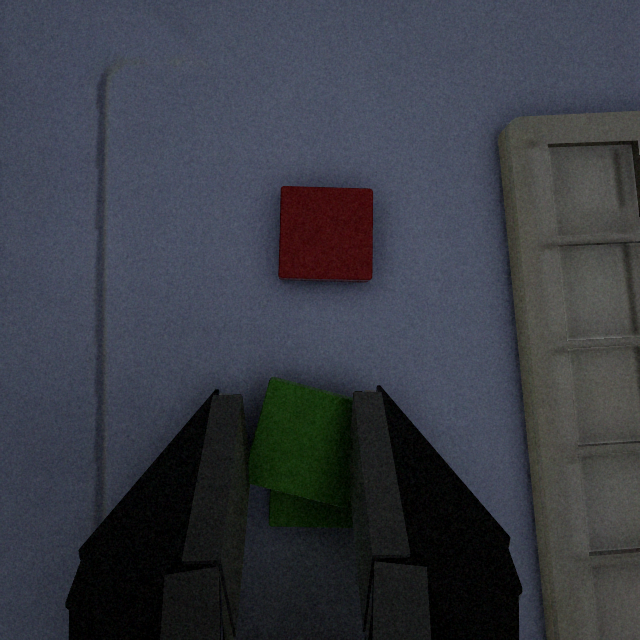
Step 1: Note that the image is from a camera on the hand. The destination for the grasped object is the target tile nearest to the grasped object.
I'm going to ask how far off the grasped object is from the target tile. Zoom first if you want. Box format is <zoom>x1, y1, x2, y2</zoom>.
<zoom>70, 260, 420, 610</zoom>
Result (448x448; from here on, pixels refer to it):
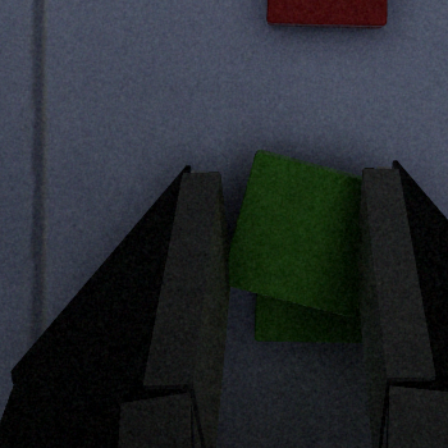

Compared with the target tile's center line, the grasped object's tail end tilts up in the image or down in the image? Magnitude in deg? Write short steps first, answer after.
Leading end at x=306, y=231
10 mm back along its center line: x=306, y=253
If it were straight, that would be at x=307, y=240
The difference has a component of 13.0 px down in the image
At about 5.99 px/mm, that's 13.0 / 5.99 = 2.2 mm
Its tail end leans asin(2.2 / 10) = 13° that way, so its leading end points up in the image
Answer: down, 13 degrees

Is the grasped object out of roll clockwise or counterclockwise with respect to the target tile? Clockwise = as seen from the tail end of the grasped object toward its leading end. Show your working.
Across its leading end, its midline runs from x=238, y=213 to x=373, y=248
Matched to the target tile, that would run from x=236, y=228 to x=375, y=233
So it's rolled about 13° clockwise
Answer: clockwise

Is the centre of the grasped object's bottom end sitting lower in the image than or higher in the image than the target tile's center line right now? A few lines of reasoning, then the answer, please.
Leading end at x=306, y=231, target tile at x=318, y=279
Gap along the axis ≈ 16.5 mm
Pushed straight on, it lands at x=304, y=218
Its miss has a component of 61.4 px up in the image
Scale that way ≈ 4.87 px/mm
Offset = 61.4 / 4.87 = 12.6 mm
Answer: higher

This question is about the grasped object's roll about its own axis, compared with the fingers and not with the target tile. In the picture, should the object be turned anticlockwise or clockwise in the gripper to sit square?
anticlockwise

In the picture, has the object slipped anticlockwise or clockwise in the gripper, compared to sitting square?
clockwise

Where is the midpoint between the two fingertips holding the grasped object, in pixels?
x=292, y=228

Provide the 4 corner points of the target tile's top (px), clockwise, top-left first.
x=258, y=214, x=382, y=218, x=378, y=344, x=253, y=342

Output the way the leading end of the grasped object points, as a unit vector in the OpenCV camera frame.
[-0.02, -0.15, 0.99]

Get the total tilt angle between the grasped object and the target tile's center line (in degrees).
13 degrees
